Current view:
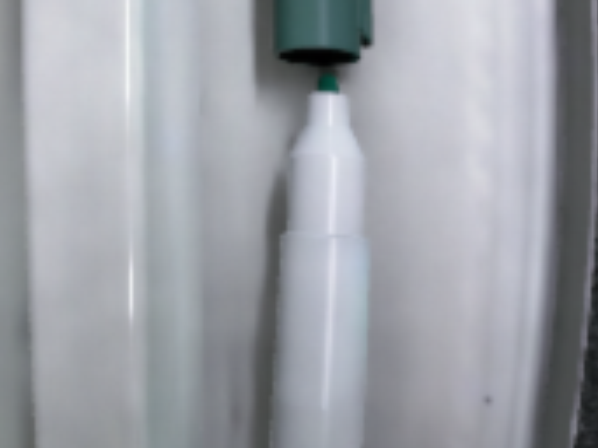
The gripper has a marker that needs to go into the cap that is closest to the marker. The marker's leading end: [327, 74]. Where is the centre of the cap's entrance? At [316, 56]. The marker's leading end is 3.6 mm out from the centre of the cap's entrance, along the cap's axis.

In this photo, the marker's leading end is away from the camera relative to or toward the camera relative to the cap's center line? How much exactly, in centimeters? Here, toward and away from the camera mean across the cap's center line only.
Unclear from this view: probably between 0.30 cm toward and 1.00 cm away. A closer look or another angle would help.
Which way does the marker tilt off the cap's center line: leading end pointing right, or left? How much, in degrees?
1 deg right
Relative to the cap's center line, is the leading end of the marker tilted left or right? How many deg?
1 deg right
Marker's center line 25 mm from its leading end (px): [326, 208]
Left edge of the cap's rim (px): [277, 56]
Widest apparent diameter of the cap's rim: 78 px
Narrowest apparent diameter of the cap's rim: 17 px
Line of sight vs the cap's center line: 77 deg
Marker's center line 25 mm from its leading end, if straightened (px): [328, 209]
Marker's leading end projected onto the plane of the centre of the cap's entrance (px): [327, 56]
